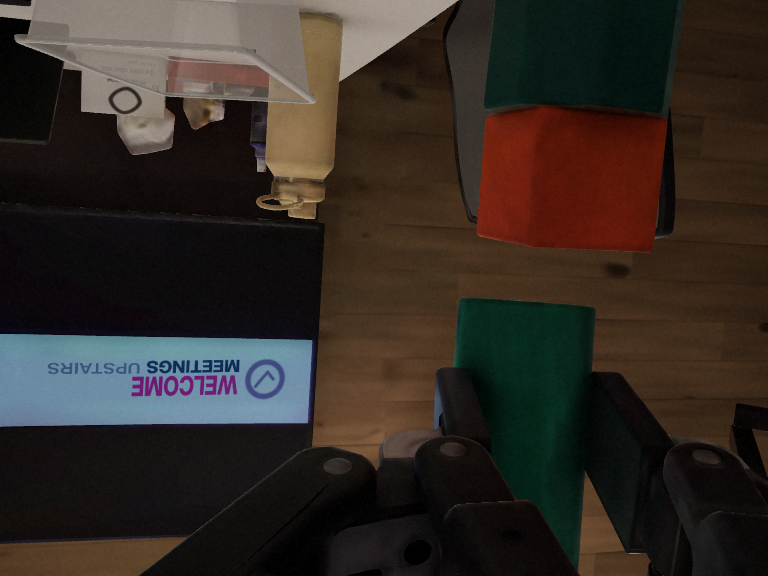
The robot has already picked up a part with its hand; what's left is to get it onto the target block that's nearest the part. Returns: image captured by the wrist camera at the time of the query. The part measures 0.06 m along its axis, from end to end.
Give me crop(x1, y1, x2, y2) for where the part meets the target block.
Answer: crop(298, 106, 768, 576)
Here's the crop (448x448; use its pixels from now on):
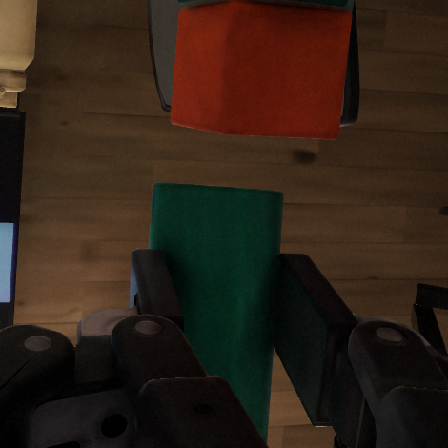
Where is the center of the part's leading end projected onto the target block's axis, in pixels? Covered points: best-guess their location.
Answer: (244, 186)
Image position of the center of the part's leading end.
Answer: (217, 185)
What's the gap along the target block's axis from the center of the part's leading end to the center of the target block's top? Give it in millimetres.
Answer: 13.1 mm
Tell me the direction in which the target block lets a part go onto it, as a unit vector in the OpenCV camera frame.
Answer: [0.07, -0.99, -0.12]
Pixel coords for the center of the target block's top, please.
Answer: (249, 132)
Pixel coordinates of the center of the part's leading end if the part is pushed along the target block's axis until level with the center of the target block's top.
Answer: (222, 130)
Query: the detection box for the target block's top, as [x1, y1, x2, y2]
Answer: [167, 124, 340, 140]
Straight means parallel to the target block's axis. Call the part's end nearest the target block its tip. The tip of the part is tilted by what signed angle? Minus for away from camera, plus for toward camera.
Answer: -7.0°
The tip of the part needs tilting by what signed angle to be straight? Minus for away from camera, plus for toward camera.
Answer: +7.0°
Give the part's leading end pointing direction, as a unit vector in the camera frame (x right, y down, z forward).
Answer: [0.07, -1.00, 0.00]
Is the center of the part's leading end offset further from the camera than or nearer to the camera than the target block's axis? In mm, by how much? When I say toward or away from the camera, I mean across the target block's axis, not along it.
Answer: Hard to tell from this view: somewhere between 10.0 mm nearer and 9.0 mm further. A closer look or another angle would help.
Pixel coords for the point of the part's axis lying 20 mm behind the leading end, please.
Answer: (211, 269)
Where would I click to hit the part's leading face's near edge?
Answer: (216, 185)
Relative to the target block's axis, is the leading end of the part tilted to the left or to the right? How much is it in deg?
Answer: 1.4° left
